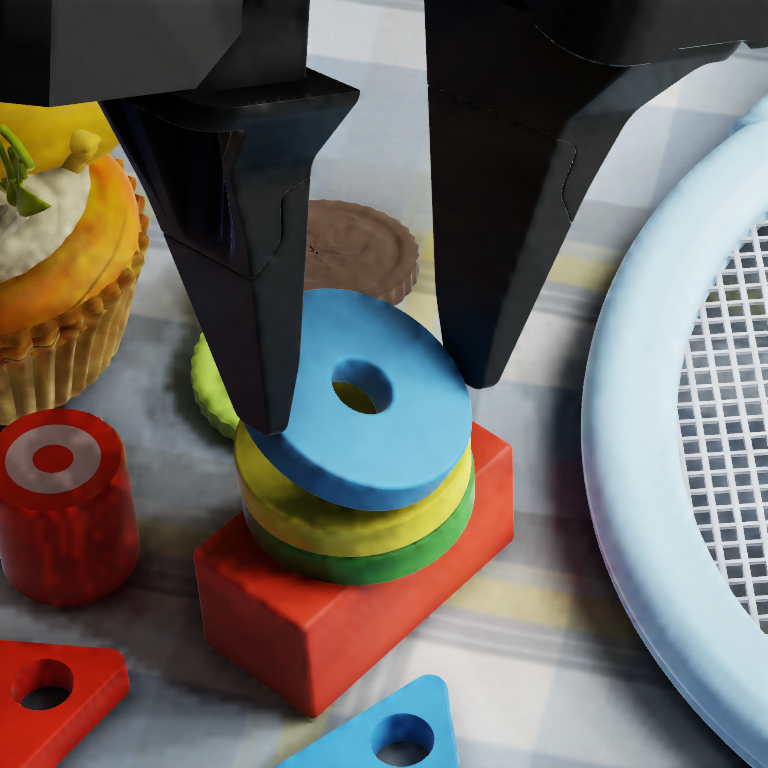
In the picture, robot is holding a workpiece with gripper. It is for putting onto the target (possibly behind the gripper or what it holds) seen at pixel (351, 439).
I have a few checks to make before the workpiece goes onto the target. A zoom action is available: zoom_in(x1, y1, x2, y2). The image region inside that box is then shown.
zoom_in(60, 210, 500, 650)
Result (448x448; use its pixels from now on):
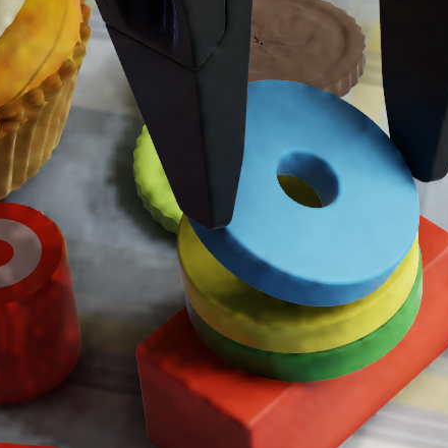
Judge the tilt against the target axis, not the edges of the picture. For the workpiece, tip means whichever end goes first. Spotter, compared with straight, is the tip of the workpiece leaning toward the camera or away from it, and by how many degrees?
Away from the camera, 6°
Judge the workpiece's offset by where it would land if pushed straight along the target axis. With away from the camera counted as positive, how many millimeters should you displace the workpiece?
2 mm
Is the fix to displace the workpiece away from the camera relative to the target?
Yes
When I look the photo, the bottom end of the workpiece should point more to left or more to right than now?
right
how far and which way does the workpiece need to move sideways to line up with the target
1 mm right
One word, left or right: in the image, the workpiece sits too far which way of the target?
left
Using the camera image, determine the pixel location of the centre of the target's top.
[297, 233]
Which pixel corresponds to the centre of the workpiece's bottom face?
[290, 203]
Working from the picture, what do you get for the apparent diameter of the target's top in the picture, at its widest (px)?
243 px
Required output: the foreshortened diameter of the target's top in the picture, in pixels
181 px
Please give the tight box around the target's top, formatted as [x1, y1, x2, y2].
[175, 145, 418, 326]
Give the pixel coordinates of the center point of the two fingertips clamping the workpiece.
[317, 194]
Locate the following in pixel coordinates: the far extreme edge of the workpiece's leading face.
[288, 107]
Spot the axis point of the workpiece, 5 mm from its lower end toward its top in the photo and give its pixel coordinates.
[301, 188]
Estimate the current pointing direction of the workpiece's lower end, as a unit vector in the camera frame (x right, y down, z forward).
[-0.40, 0.57, 0.72]
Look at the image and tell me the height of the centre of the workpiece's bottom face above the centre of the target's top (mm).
10 mm
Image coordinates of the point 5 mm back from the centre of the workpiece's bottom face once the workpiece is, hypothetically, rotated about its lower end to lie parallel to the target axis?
[289, 184]
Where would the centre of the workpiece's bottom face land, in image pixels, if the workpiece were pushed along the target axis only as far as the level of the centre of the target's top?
[293, 242]
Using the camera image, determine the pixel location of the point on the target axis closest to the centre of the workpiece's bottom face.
[294, 194]
